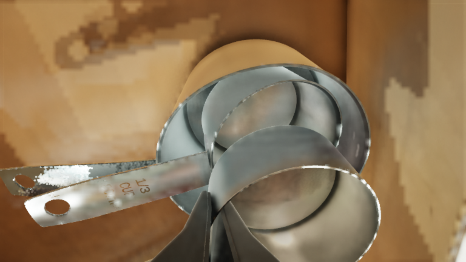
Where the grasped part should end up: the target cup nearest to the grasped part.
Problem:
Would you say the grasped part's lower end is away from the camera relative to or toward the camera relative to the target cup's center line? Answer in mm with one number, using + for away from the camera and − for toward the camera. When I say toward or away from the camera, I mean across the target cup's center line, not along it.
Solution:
7.6

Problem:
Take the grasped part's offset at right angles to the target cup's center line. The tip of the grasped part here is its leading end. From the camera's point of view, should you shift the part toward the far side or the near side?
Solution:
The near side

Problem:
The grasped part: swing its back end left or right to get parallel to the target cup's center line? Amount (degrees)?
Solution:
left, 1.3°

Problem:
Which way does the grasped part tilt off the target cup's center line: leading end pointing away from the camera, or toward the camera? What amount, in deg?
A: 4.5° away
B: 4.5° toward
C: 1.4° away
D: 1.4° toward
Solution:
A

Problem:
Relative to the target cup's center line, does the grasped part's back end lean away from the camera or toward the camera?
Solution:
toward
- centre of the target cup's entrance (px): (265, 160)
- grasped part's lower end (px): (275, 182)
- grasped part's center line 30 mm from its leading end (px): (297, 239)
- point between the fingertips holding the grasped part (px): (212, 207)
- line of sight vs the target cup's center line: 39.1°
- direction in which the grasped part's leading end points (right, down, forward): [-0.11, -0.45, 0.89]
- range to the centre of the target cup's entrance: 12.5 cm
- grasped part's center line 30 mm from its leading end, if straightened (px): (296, 245)
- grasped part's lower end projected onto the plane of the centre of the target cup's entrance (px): (272, 173)
